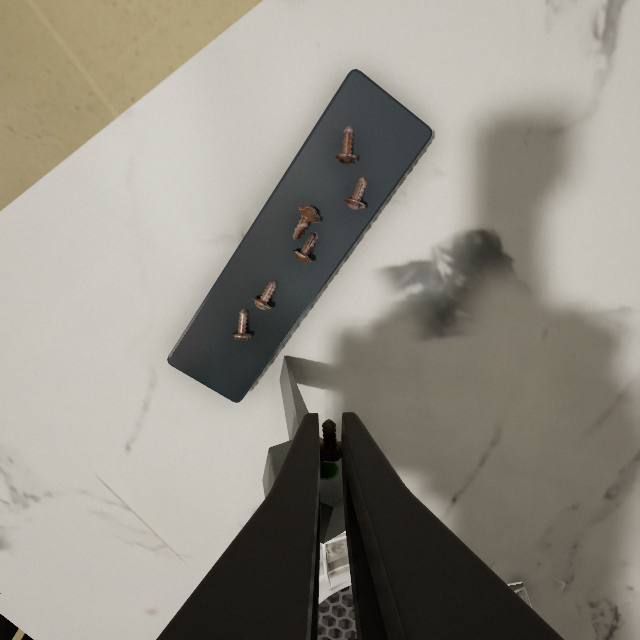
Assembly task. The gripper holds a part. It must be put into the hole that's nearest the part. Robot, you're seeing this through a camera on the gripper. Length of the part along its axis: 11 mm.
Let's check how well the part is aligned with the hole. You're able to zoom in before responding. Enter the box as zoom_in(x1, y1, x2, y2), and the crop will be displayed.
zoom_in(240, 440, 400, 600)
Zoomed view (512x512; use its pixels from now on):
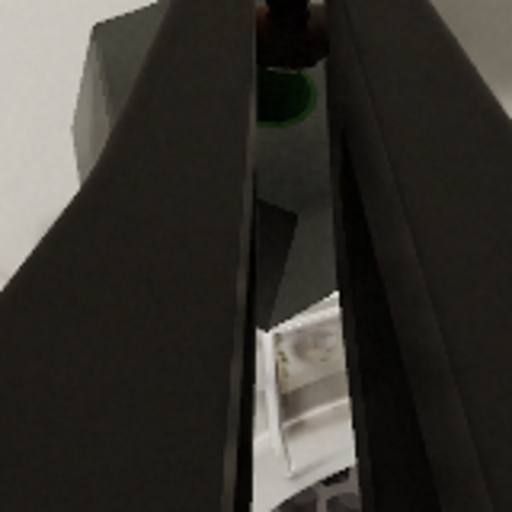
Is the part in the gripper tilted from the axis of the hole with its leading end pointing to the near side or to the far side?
Far side
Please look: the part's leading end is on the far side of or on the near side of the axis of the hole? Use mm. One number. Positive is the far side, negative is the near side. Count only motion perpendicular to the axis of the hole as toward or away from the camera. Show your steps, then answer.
Leading end at (289, 51), hole at (256, 84)
Gap along the axis ≈ 10.5 mm
Pushed straight in, it lands at (260, 162)
Its miss has a component of 74.3 px to the near side
Scale that way ≈ 8.05 px/mm
Offset = 74.3 / 8.05 = 9.2 mm
Answer: -9.2
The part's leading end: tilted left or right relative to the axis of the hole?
Right
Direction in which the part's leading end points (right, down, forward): [0.05, 0.89, 0.46]
